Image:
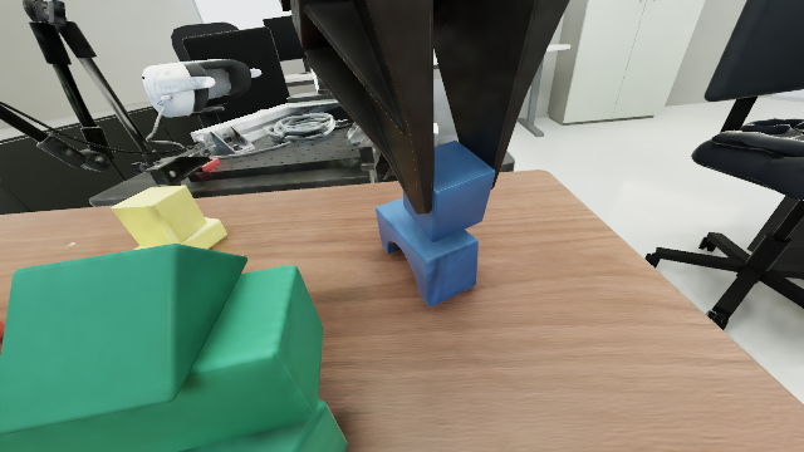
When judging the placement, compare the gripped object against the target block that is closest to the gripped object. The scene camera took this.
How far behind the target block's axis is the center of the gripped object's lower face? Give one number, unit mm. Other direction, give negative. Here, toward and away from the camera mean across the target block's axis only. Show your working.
Leading end at x=441, y=213, target block at x=420, y=220
Gap along the axis ≈ 6.4 mm
Pushed straight on, it lands at x=442, y=224
Its miss has a component of 5.4 px toward the viewer
Scale that way ≈ 1.05 px/mm
Offset = 5.4 / 1.05 = 5.1 mm
Answer: -5.1
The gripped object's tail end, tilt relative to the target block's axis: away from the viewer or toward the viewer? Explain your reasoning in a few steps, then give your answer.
If it were straight, the gripped object would be seen about 59° from end-on
It's seen about 46° from end-on
Its tail end leans 59 - 46 = 13° toward the viewer, so its leading end points away from the viewer
Answer: Toward
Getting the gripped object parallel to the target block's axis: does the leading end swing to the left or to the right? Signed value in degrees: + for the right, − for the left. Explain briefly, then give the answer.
Leading end at x=441, y=213
20 mm back along its center line: x=445, y=181
If it were straight, that would be at x=440, y=176
The difference has a component of 4.0 px to the right
At about 2.27 px/mm, that's 4.0 / 2.27 = 1.8 mm
Its tail end leans asin(1.8 / 20) = 5° that way, so its leading end points to the left
Answer: 5
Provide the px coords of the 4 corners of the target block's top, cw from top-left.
x=374, y=206, x=416, y=192, x=480, y=239, x=426, y=262
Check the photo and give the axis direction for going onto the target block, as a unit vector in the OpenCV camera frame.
[0.10, 0.83, 0.54]
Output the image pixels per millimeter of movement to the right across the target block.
1.9
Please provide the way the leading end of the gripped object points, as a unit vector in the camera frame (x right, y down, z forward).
[0.03, 0.68, 0.73]
